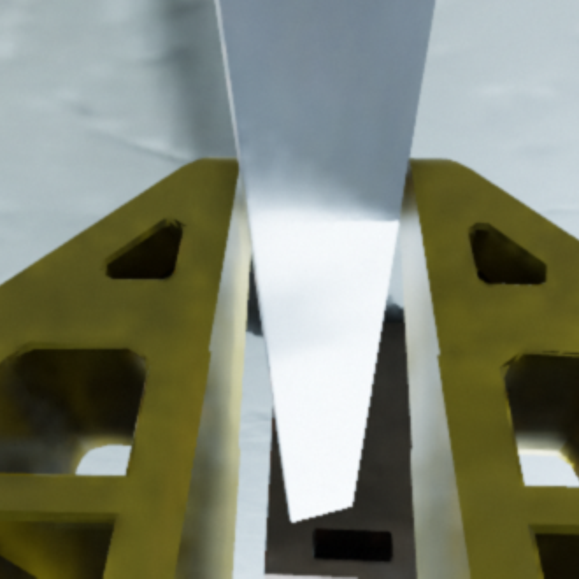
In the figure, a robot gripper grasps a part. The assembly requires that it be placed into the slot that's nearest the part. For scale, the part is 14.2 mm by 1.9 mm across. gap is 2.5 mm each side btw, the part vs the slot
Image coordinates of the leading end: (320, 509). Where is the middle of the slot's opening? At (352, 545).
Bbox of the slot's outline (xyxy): [311, 528, 392, 562]
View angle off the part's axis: 8°
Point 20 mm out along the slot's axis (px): (351, 522)
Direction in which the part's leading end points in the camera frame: [0.04, 0.49, 0.87]
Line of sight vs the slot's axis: 14°

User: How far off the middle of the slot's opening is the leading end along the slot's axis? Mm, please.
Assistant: Hard to tell from nearly end-on: probably 13 to 44 mm. A look from the side would help.
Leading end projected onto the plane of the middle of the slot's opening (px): (323, 542)
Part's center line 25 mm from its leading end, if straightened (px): (317, 475)

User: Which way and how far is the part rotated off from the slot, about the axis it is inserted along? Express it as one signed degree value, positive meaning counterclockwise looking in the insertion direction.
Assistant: +17°

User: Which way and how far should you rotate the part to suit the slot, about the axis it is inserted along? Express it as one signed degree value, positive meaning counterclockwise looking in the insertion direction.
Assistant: -17°

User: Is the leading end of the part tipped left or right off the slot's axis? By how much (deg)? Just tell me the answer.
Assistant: 1° left

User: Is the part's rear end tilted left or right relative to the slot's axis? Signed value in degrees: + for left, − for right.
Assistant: -1

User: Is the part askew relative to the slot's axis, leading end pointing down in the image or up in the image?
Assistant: Up

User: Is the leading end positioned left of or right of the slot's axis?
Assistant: Left
